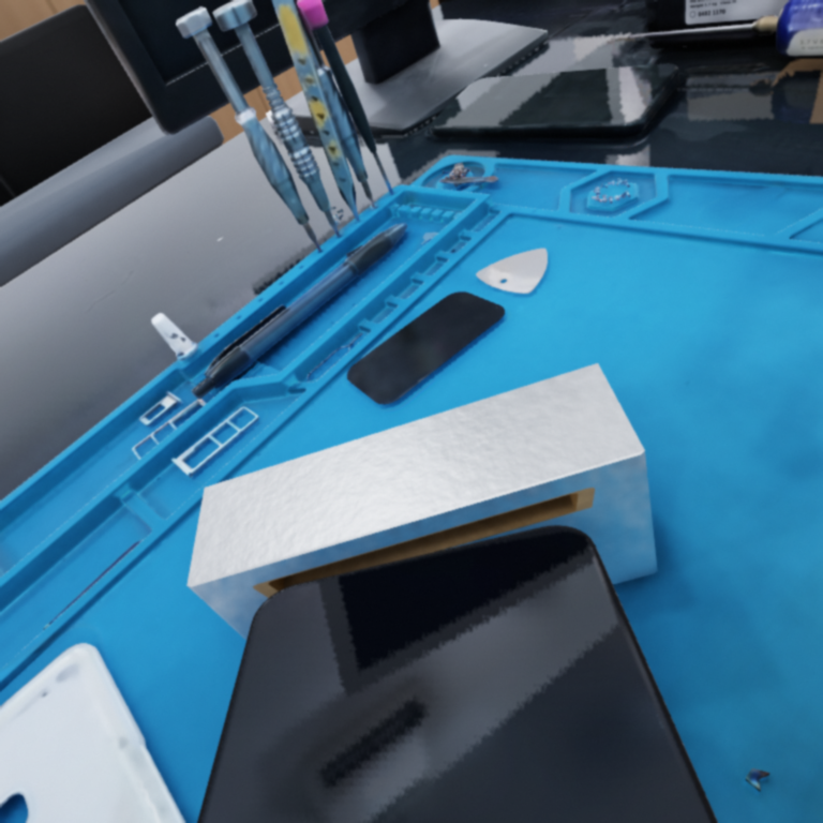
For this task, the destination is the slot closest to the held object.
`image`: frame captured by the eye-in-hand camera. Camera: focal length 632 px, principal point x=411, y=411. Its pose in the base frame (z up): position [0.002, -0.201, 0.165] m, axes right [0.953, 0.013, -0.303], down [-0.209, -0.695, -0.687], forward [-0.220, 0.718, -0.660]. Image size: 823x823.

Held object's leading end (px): x=421, y=561
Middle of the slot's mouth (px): x=421, y=546
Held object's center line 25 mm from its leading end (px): x=425, y=649
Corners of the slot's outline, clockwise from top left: x=269, y=581, x=577, y=492, x=581, y=509, x=282, y=595
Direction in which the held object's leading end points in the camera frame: [-0.02, -0.46, 0.89]
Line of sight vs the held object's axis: 41°
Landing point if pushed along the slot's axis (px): x=418, y=537
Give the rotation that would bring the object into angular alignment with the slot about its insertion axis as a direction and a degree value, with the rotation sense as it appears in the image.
anticlockwise 4 deg
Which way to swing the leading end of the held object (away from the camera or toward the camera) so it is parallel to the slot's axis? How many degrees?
15° toward
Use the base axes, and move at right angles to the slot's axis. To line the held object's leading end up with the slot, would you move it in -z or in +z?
-z
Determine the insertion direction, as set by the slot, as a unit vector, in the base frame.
[-0.13, 0.99, 0.00]
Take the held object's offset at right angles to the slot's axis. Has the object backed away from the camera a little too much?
No
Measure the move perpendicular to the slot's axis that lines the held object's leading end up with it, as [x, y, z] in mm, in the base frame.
[-0.4, -0.1, -3.7]
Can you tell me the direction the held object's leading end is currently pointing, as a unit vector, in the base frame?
[-0.12, 0.96, -0.27]
